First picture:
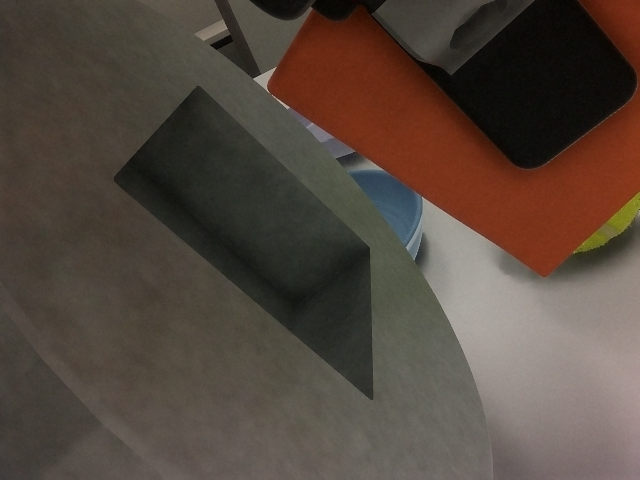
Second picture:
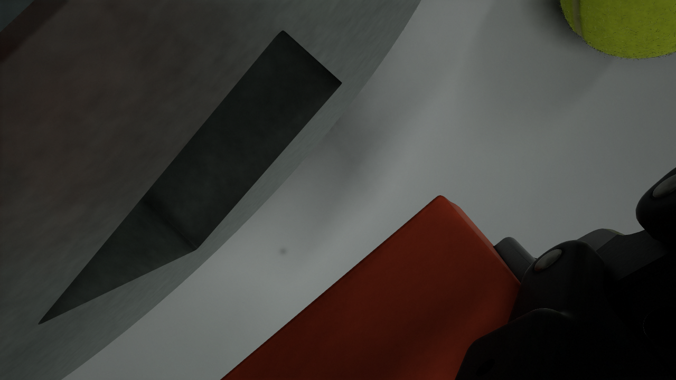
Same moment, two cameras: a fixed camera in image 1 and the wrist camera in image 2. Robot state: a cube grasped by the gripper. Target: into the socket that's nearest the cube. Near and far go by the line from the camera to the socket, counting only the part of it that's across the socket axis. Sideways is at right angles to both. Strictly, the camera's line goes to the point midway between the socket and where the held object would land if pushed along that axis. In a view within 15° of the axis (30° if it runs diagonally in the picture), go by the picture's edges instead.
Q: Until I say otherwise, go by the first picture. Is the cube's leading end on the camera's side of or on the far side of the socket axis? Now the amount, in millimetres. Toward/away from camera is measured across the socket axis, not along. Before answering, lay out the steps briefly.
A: The first picture: leading end at [412, 125], socket at [274, 222]
The second picture: leading end at [349, 286], socket at [225, 175]
Let g be the gap along the axis, d the offset away from the first picture's camera, and s the offset downward in the first picture
s ≈ 4.3 mm
In the first picture it looks 35.7 mm out along the axis: 0.92 g + 0.39 d - 0.01 s = 35.7
In the second picture it looks -1.2 mm across the axis (down is positive): -1.0 d - 0.04 s = -1.2
Solving: g = 38.4 mm, d = 1.0 mm
=> 1.0 mm to the far side
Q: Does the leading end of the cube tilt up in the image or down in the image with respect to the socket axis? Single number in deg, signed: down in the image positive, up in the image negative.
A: 10
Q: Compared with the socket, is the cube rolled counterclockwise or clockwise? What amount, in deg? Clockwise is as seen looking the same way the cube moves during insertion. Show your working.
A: Across its leading end, its midline runs from [292, 42] to [522, 201]
Matched to the socket, that would run from [292, 42] to [522, 201]
So it's rolled about 0°
=> 0 deg
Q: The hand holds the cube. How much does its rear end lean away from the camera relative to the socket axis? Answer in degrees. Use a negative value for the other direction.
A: -9
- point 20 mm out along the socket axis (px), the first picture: [335, 166]
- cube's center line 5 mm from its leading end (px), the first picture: [426, 107]
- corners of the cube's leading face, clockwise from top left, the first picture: [313, 8], [506, 146], [545, 281], [261, 91]
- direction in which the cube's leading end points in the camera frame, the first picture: [-0.54, 0.68, 0.50]
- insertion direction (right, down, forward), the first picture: [-0.71, 0.61, 0.36]
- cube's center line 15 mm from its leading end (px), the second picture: [390, 338]
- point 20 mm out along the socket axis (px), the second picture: [288, 235]
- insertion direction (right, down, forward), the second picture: [-0.73, -0.68, 0.05]
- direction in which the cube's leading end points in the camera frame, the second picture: [-0.62, -0.75, 0.23]
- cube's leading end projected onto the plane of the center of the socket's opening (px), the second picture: [231, 175]
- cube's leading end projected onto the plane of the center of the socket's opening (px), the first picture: [288, 235]
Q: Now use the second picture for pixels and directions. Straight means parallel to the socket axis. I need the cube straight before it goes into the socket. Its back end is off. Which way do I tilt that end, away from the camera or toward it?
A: Away from the camera.
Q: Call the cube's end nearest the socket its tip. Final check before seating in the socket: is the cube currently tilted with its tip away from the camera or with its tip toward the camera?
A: It is tilted with its tip 10° away from the camera.
